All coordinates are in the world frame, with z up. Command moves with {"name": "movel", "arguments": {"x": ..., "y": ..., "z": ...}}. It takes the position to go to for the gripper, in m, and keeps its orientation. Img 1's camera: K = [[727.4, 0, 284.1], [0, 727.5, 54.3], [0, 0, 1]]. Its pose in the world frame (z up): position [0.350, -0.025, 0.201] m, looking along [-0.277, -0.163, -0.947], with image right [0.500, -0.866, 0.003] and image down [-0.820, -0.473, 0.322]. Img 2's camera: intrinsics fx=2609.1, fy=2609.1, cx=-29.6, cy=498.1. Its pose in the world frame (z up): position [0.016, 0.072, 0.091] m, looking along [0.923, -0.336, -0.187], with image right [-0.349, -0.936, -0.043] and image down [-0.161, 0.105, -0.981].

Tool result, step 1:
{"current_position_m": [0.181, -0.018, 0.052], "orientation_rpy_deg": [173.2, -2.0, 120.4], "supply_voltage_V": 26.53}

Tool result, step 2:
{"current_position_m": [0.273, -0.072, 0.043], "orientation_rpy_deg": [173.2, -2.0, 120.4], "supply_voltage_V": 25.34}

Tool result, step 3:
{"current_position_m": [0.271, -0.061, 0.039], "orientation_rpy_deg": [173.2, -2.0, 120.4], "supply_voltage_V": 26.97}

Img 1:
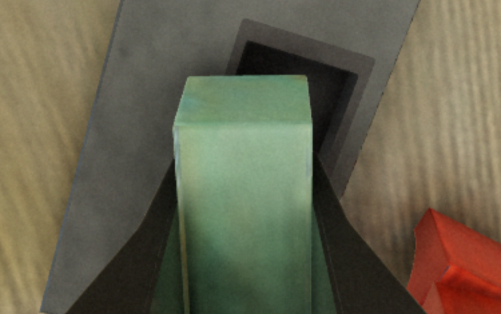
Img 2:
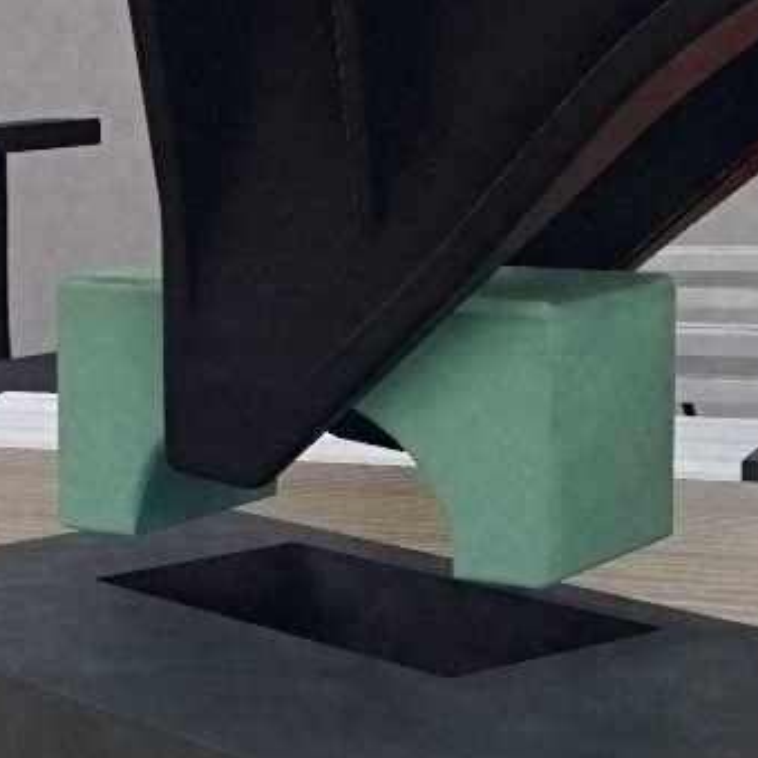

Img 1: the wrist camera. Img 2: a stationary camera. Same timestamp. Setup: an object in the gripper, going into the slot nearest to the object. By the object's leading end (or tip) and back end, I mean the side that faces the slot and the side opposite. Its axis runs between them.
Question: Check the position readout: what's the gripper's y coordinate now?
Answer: -0.061
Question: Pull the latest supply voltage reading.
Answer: 26.97 V
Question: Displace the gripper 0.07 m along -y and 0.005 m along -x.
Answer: {"name": "movel", "arguments": {"x": 0.266, "y": -0.131, "z": 0.039}}
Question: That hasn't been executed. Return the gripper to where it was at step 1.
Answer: {"name": "movel", "arguments": {"x": 0.181, "y": -0.018, "z": 0.052}}
